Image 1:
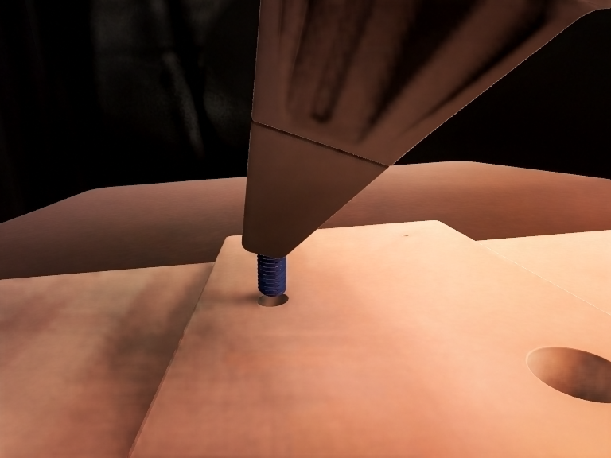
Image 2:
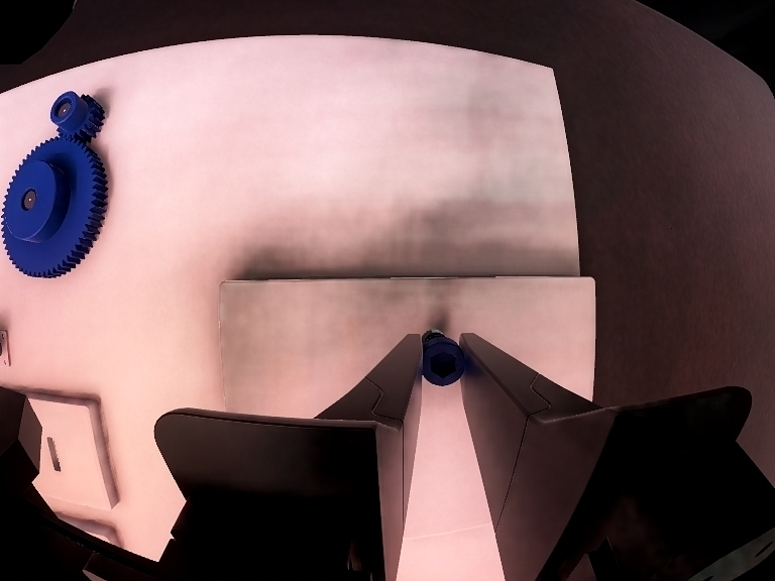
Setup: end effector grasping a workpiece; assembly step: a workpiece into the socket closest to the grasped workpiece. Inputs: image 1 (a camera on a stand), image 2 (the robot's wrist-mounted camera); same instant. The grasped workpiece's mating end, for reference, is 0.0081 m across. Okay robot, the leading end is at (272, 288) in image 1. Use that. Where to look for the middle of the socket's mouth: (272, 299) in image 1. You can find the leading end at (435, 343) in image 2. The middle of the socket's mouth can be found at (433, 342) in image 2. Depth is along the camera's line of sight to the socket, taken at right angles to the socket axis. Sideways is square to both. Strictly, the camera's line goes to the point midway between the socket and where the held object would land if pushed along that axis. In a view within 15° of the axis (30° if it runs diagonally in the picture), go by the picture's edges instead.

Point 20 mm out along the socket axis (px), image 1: (267, 233)
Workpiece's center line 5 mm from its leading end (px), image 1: (271, 274)
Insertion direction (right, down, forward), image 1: [0.06, 0.96, 0.26]
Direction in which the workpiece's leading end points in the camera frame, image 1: [-0.04, 0.88, 0.47]
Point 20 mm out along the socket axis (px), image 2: (452, 349)
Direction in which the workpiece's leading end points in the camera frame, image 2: [0.06, -0.06, 1.00]
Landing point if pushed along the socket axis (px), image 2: (432, 342)
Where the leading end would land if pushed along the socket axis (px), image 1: (273, 299)
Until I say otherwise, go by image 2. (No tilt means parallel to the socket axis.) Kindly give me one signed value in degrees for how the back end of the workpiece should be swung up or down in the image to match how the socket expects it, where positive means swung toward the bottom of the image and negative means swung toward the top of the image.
-9°
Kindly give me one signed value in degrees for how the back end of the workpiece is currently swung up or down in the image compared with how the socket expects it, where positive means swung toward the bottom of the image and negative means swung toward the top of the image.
+9°
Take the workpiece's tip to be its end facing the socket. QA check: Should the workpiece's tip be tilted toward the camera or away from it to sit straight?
The tip should be tilted 10° toward the camera.
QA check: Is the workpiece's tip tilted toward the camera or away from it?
The tip is tilted 10° away from the camera.
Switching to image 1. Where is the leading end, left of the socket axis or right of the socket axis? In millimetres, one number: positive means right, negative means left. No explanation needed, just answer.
0.1
